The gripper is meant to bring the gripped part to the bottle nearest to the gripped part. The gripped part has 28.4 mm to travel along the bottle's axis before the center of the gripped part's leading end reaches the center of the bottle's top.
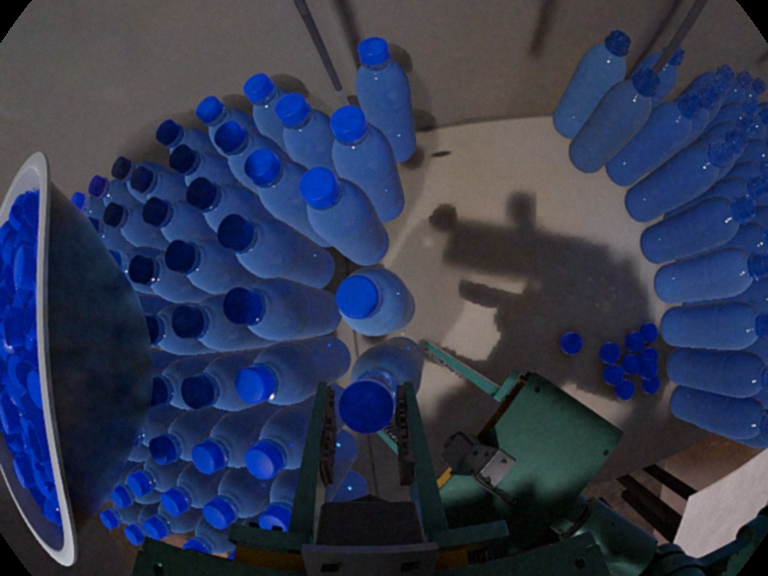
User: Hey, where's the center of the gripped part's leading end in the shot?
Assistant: (366, 404)
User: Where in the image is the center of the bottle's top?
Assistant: (371, 397)
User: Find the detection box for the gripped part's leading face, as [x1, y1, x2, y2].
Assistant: [339, 378, 392, 430]
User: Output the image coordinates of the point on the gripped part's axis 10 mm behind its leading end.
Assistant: (366, 407)
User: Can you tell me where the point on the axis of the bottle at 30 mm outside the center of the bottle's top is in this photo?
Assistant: (361, 410)
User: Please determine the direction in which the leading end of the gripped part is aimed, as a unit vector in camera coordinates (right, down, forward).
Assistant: [-0.06, 0.25, 0.97]
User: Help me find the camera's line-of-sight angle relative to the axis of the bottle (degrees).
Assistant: 18
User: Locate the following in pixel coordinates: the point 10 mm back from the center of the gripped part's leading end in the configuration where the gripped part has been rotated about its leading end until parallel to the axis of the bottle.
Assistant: (362, 409)
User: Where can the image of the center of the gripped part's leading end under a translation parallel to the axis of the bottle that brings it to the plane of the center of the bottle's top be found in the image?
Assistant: (375, 393)
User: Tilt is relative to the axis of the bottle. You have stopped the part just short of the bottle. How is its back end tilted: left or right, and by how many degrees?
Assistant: Right, 11°
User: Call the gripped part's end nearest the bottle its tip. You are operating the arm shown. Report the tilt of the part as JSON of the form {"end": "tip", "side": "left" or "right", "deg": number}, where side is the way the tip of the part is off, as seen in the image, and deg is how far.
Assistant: {"end": "tip", "side": "left", "deg": 11}
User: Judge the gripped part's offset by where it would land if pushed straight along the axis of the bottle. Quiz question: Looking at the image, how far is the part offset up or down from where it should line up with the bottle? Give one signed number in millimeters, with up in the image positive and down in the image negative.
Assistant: +3 mm
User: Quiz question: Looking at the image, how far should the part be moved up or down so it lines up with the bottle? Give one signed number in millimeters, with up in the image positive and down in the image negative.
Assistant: -3 mm
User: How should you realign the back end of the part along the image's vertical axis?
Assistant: Tilt it down
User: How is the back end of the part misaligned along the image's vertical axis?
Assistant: Tilted up
